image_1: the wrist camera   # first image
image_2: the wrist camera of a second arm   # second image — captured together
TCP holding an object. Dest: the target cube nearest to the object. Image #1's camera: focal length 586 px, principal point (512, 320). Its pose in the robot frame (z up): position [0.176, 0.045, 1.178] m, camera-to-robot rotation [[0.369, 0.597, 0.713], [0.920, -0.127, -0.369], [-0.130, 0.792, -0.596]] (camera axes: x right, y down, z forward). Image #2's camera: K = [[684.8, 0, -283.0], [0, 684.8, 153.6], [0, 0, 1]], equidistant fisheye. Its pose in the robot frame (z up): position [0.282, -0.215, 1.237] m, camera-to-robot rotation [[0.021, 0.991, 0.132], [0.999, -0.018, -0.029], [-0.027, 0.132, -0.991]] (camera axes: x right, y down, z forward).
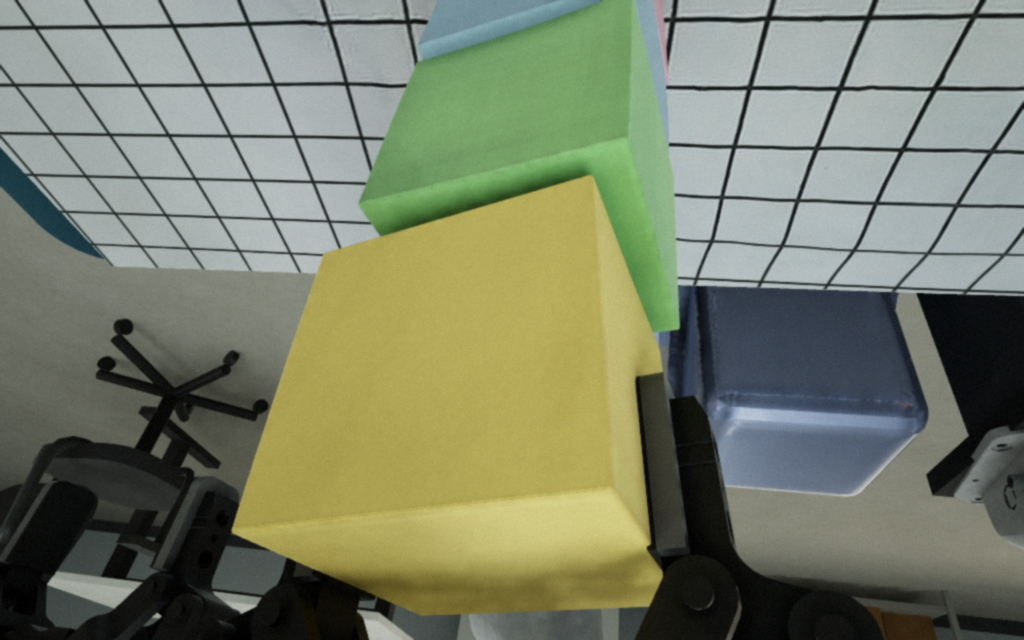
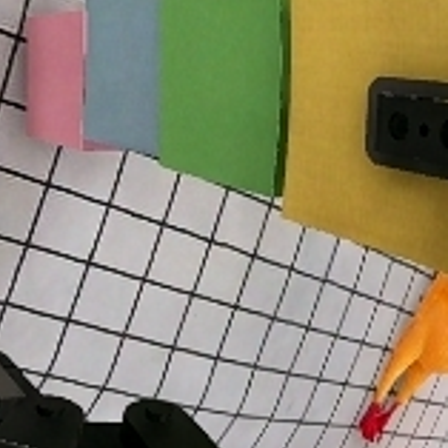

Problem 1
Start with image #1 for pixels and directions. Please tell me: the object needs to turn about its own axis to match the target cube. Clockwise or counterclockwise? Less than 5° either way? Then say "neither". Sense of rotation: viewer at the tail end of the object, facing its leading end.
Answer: neither
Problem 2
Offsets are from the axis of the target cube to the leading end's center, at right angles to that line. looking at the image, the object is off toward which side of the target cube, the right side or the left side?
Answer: the left side
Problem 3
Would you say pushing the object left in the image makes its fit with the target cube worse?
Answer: Yes
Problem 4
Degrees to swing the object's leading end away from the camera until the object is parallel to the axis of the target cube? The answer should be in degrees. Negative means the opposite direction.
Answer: -1
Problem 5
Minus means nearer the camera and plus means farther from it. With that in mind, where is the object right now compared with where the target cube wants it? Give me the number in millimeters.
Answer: +5.7 mm
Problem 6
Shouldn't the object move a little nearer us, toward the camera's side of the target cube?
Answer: Yes
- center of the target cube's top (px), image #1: (528, 273)
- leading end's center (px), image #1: (505, 305)
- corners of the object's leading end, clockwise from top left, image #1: (322, 251), (593, 171), (660, 349), (450, 388)
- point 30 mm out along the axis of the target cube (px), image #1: (515, 363)
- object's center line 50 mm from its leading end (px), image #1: (494, 475)
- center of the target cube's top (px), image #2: (345, 90)
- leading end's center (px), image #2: (349, 100)
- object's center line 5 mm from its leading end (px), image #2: (360, 102)
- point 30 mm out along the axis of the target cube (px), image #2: (409, 97)
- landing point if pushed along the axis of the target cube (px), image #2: (333, 98)
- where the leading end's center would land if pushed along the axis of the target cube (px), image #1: (509, 284)
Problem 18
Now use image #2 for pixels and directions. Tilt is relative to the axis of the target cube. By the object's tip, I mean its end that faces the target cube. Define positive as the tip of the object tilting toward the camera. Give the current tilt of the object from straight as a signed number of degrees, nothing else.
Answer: 5
